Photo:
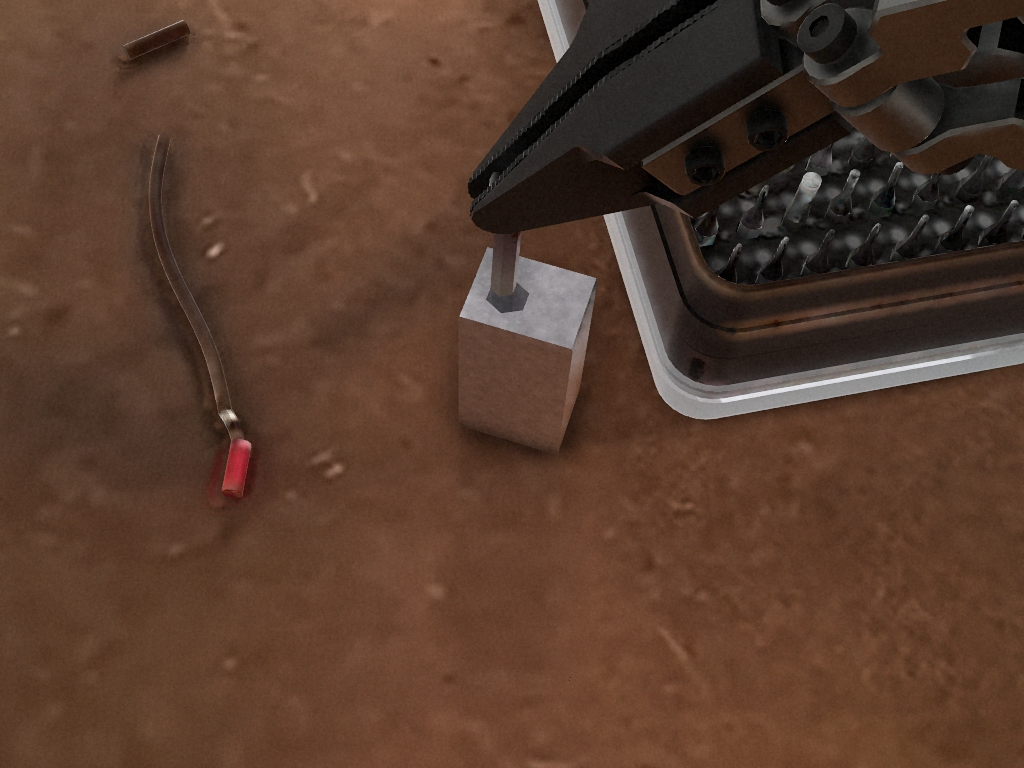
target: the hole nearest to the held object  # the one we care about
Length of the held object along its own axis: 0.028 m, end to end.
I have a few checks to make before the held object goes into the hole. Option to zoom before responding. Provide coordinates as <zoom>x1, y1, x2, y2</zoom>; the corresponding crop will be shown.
<zoom>410, 220, 550, 360</zoom>
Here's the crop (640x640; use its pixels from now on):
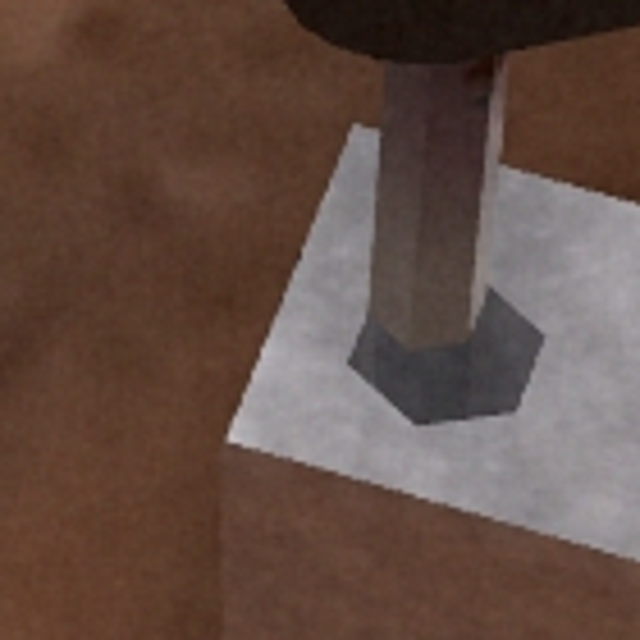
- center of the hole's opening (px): [446, 349]
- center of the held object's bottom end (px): [426, 303]
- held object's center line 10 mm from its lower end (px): [439, 144]
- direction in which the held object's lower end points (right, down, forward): [-0.05, 0.52, 0.86]
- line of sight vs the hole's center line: 33 degrees
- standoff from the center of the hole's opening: 7 mm
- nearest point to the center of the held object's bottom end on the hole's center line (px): [452, 254]
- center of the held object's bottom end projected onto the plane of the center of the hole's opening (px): [421, 398]

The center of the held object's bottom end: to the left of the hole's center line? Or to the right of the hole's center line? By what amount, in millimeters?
1 mm left

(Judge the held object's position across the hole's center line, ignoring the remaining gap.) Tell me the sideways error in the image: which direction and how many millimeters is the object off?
Left, 1 mm

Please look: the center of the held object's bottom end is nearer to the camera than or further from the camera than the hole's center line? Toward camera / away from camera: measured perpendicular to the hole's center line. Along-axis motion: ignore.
nearer

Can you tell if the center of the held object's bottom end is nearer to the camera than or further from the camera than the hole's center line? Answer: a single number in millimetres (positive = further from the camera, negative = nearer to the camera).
-2
